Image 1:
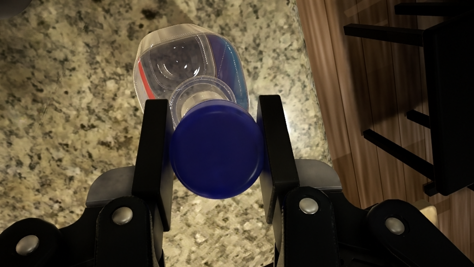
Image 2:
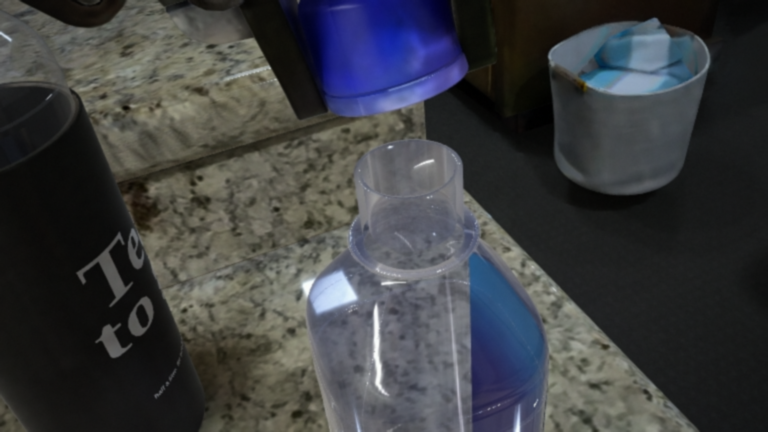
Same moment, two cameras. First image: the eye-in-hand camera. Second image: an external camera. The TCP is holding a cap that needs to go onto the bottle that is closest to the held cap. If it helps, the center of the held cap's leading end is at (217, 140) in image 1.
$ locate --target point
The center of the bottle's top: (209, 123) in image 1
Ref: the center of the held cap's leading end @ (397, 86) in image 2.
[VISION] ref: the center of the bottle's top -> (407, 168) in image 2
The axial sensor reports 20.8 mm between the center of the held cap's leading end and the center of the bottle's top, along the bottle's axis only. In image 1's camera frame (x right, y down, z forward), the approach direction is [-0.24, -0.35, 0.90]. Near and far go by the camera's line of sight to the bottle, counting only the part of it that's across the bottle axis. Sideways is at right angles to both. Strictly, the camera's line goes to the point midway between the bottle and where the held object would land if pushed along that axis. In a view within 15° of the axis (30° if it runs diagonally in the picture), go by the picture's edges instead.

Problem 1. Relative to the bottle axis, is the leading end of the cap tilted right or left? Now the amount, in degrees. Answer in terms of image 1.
Right, 5°
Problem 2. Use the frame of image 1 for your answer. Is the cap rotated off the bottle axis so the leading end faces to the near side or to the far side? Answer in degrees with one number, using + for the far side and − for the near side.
15
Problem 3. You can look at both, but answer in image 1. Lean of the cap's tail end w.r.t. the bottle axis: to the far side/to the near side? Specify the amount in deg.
Near side, 15°
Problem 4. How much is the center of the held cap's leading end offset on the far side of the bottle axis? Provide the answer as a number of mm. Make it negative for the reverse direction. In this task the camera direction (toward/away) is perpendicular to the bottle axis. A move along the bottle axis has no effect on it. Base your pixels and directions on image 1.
-0.5
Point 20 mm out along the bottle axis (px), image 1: (218, 140)
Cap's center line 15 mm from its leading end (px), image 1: (218, 149)
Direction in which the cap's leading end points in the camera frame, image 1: [-0.06, -0.17, 0.98]
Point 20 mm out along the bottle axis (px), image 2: (401, 90)
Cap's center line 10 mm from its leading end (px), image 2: (384, 41)
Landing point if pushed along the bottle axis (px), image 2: (405, 167)
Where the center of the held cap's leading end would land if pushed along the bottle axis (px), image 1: (208, 122)
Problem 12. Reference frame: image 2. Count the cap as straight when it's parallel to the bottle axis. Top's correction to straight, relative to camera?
11° toward the camera.
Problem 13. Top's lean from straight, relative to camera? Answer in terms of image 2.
11° away from the camera.
